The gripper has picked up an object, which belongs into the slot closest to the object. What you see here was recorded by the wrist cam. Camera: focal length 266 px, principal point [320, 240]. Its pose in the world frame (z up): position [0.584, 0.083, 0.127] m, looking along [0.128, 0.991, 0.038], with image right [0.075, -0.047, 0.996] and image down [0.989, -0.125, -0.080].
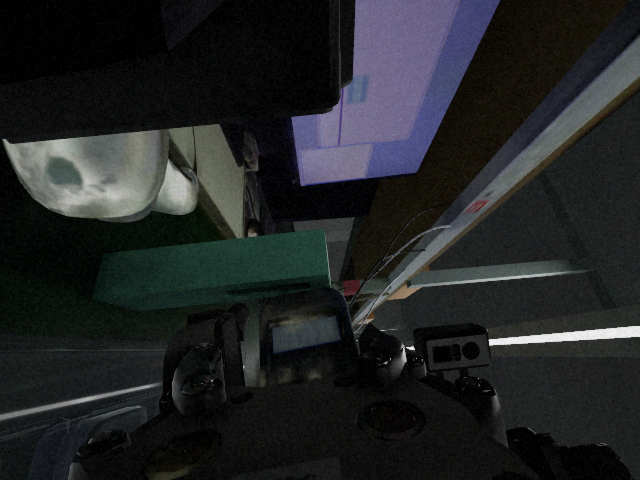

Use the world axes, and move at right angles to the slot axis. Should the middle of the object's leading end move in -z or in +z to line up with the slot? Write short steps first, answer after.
Move right ≈ -21.8 mm, along [0.06, 0.10, 0.99]
Move away from the camera ≈ -1.0 mm, along [0.53, 0.84, -0.11]
z: -21.8 × 0.99 + -1.0 × -0.11 = -21.5 mm
=> -z
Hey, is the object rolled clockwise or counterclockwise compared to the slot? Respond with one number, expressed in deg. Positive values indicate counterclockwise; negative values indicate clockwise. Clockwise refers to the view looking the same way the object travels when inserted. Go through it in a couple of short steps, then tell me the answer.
Across its leading end, its midline runs from [270, 299] to [331, 287]
Matched to the slot, that would run from [270, 299] to [331, 288]
So it's rolled about 0°
=> 0
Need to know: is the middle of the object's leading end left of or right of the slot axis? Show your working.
Leading end at [301, 293], slot at [266, 290]
Gap along the axis ≈ 3.5 mm
Pushed straight in, it lands at [300, 288]
Its miss has a component of 34.9 px right
Scale that way ≈ 1.6 px/mm
Offset = 34.9 / 1.6 = 21.8 mm
=> Right
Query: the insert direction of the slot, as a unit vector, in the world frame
[-0.85, 0.53, 0.00]
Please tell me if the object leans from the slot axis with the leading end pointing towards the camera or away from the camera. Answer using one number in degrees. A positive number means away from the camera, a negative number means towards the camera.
15
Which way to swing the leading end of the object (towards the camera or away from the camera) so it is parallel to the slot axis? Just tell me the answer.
Towards
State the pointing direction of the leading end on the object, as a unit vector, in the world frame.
[-0.69, 0.72, -0.07]
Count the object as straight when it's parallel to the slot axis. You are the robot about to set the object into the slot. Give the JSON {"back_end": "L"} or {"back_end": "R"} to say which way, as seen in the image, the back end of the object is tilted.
{"back_end": "R"}
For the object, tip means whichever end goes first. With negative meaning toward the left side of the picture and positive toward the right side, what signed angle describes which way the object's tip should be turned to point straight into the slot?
+2°
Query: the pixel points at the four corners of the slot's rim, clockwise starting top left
[216, 291], [308, 281], [311, 288], [227, 297]
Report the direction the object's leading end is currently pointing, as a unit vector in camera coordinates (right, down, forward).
[-0.15, -0.76, 0.63]
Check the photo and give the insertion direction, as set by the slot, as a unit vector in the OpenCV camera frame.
[-0.09, -0.91, 0.41]
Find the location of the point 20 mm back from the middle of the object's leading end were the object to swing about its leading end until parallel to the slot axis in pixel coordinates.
[303, 326]
